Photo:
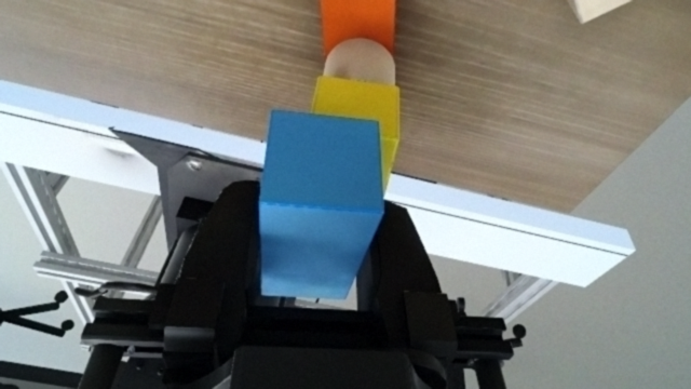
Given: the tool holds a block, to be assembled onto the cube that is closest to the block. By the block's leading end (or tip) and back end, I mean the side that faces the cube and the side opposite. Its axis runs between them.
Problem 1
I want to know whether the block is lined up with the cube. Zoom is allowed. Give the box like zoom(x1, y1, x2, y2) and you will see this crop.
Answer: zoom(200, 20, 470, 290)
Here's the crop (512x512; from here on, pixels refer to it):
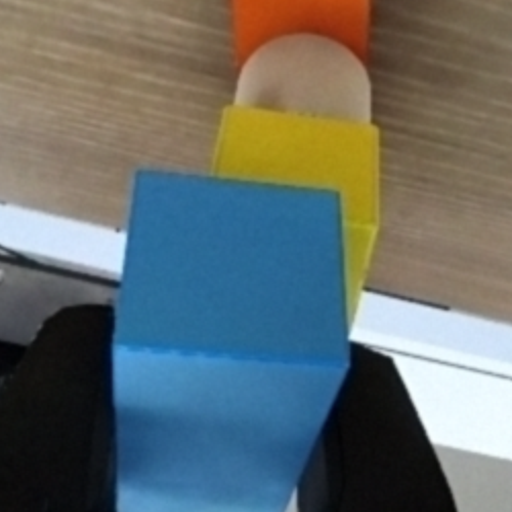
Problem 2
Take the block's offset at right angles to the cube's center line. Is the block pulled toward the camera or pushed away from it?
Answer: pushed
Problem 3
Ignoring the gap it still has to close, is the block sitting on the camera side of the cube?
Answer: No
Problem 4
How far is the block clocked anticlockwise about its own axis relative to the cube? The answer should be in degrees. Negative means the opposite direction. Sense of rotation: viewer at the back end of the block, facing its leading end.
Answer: -4
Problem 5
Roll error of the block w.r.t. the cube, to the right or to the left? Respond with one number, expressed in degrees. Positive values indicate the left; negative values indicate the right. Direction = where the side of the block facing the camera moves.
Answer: -4
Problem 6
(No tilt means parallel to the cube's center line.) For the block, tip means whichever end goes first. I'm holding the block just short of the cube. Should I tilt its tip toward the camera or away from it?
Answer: Away from the camera.
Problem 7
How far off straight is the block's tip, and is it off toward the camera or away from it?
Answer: 8°, toward the camera
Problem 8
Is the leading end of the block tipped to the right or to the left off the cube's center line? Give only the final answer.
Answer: left
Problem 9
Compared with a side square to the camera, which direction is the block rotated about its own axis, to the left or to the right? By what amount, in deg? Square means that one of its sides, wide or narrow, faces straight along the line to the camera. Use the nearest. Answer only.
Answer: right, 4 degrees
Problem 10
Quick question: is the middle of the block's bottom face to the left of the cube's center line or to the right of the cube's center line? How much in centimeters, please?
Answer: left, 1.00 cm
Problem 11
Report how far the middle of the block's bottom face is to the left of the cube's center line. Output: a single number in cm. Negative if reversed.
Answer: 1.00
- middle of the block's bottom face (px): (221, 301)
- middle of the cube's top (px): (282, 276)
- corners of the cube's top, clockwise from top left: (201, 200), (381, 223), (351, 341), (197, 322)
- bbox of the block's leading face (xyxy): [133, 167, 344, 392]
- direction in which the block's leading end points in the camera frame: [0.00, -0.84, 0.55]
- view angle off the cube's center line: 45 degrees
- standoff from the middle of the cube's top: 0.58 cm
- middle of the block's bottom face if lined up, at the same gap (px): (279, 300)
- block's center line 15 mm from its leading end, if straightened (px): (209, 368)
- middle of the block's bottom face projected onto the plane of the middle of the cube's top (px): (225, 277)
